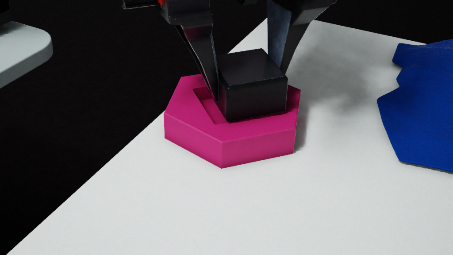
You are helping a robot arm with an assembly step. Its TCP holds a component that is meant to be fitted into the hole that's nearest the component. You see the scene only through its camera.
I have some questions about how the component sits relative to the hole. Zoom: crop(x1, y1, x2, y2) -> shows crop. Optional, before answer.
crop(140, 10, 330, 200)
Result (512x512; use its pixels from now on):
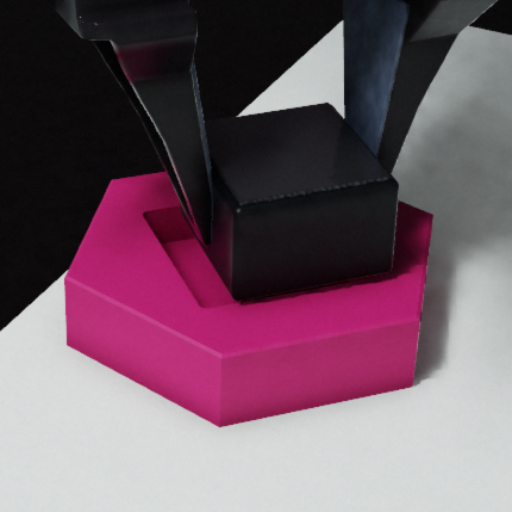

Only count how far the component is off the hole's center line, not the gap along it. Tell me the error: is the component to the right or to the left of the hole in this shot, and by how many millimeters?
To the right, 8.0 millimeters

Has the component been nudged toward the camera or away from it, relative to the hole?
Toward it

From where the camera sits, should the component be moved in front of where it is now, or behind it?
behind

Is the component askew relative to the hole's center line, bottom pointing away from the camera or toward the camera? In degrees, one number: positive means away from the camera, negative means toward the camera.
1

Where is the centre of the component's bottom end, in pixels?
(283, 243)

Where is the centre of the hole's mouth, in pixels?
(255, 243)

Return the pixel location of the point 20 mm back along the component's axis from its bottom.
(285, 183)

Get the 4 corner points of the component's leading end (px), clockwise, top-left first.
(178, 214), (327, 188), (393, 274), (234, 305)

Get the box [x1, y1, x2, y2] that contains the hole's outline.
[140, 185, 377, 309]

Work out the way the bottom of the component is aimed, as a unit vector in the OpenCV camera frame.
[-0.01, 0.82, 0.58]

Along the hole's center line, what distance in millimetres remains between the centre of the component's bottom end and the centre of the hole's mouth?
2.0 mm

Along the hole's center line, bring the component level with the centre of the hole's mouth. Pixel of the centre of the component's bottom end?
(283, 249)

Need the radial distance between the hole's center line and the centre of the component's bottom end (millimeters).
8.3
